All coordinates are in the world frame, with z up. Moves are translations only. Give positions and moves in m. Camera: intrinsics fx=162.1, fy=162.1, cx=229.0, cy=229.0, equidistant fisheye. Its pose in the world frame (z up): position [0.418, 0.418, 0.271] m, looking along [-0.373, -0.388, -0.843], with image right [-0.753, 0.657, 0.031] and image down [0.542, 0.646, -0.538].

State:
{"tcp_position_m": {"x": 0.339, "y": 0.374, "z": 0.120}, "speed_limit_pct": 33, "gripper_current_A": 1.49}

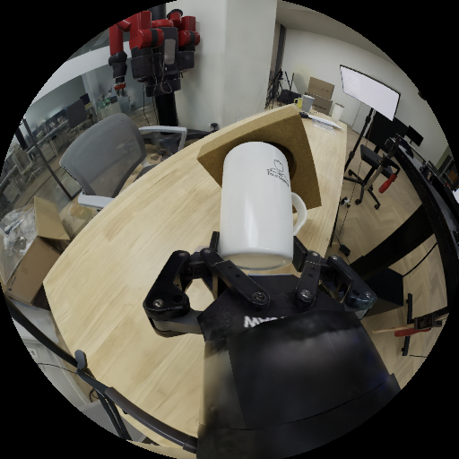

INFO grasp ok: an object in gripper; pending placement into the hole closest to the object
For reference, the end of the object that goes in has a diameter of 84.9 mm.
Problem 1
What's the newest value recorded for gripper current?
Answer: 1.49 A

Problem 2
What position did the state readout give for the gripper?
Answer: {"x": 0.339, "y": 0.374, "z": 0.120}
